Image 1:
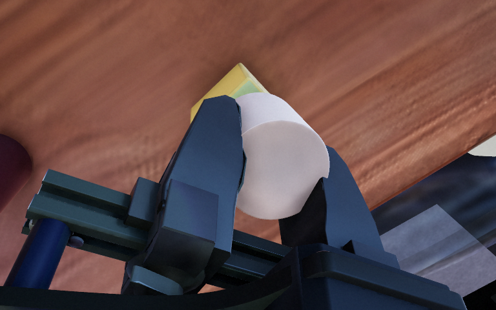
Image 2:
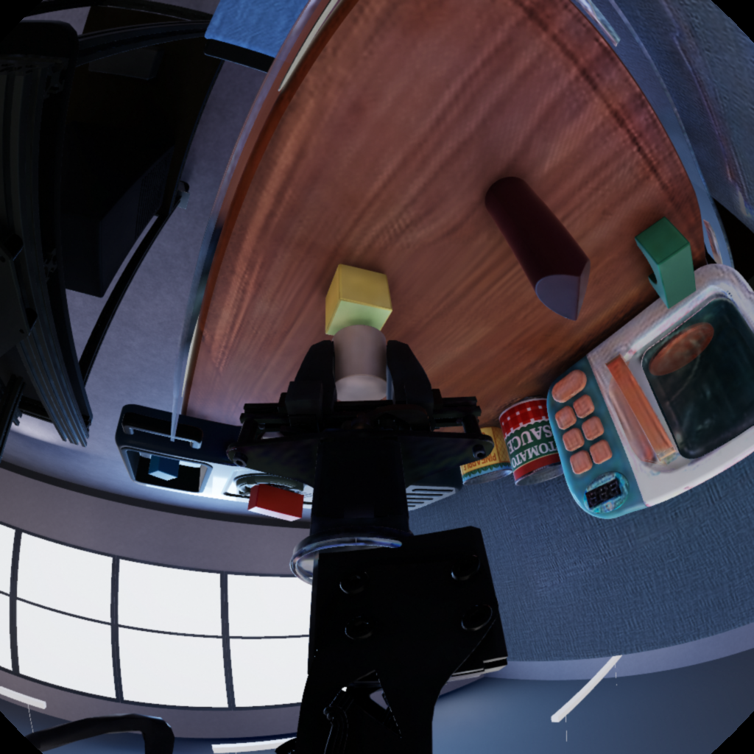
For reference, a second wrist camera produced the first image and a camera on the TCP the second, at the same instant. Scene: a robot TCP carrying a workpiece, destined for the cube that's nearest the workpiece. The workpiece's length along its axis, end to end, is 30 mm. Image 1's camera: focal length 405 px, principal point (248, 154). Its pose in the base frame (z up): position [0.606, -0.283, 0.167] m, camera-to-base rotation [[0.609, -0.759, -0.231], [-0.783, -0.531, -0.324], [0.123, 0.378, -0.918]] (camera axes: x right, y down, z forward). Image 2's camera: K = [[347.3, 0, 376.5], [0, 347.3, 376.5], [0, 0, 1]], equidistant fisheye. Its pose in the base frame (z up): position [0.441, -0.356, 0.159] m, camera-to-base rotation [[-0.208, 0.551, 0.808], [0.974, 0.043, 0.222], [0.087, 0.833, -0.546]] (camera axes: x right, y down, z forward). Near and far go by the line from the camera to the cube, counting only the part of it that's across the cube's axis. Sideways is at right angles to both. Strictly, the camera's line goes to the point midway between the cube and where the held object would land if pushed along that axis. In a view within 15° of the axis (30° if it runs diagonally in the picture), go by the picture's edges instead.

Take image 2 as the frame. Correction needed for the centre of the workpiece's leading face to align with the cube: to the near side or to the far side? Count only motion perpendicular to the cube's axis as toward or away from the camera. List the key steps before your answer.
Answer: Image 2: leading end at (358, 341), cube at (358, 322)
Image 1: leading end at (256, 135), cube at (247, 133)
Let g be the gap along the axis, d the offset away from image 2's camera, and s the offset to the right in image 2
s ≈ -0.3 mm
In image 2 it looks 10.4 mm out along the axis: 0.74 g + 0.67 d = 10.4
In image 1 it looks 1.5 mm out along the axis: 0.35 g - 0.67 d - 0.66 s = 1.5
Solving: g = 10.7 mm, d = 3.7 mm
Answer: near side

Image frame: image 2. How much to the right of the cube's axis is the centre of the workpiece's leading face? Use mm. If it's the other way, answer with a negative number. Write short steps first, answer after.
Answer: Leading end at (358, 341), cube at (358, 322)
Gap along the axis ≈ 10.7 mm
Pushed straight on, it lands at (357, 327)
Its miss has a component of 0.5 px left
Scale that way ≈ 1.82 px/mm
Offset = 0.5 / 1.82 = 0.3 mm
Answer: -0.3

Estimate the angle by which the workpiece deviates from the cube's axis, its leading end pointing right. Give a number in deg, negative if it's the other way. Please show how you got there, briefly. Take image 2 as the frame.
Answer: Leading end at (358, 341)
30 mm back along its center line: (360, 390)
If it were straight, that would be at (362, 389)
The difference has a component of 2.1 px left
At about 2.05 px/mm, that's 2.1 / 2.05 = 1.0 mm
Its tail end leans asin(1.0 / 30) = 2° that way, so its leading end points right
Answer: 2
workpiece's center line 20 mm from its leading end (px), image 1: (269, 158)
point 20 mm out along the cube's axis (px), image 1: (254, 154)
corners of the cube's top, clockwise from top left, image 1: (187, 133), (249, 75), (304, 134), (245, 186)
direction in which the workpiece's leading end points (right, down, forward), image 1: [-0.16, -0.37, 0.91]
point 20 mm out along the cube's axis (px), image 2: (360, 351)
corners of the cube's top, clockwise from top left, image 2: (339, 298), (393, 310), (373, 343), (324, 334)
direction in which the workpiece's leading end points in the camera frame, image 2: [-0.05, -0.85, 0.53]
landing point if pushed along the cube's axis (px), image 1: (252, 125)
